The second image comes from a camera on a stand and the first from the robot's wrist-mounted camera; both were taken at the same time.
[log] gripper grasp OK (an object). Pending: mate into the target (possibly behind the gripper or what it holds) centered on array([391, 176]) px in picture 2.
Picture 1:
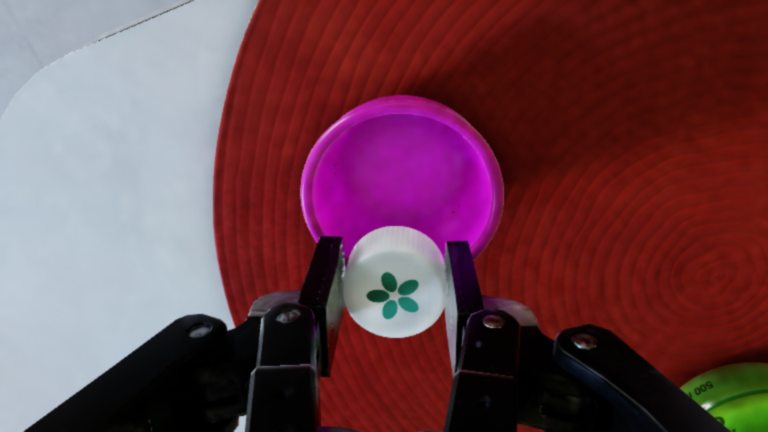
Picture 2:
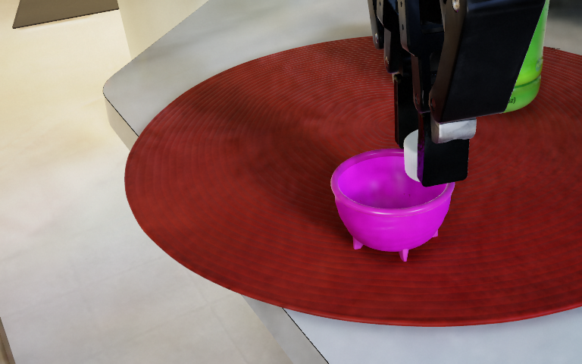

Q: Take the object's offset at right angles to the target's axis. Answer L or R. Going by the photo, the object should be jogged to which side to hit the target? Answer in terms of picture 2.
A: L

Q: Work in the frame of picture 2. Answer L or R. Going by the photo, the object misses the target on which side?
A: R

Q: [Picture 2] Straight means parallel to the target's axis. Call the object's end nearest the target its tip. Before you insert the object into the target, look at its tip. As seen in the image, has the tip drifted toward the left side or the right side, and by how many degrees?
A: The right side, 3.1 degrees

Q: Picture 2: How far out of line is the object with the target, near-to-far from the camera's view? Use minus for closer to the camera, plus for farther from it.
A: +6 mm

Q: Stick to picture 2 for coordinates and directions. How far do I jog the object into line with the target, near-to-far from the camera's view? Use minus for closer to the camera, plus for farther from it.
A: -6 mm

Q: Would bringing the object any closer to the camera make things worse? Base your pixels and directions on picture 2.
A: No
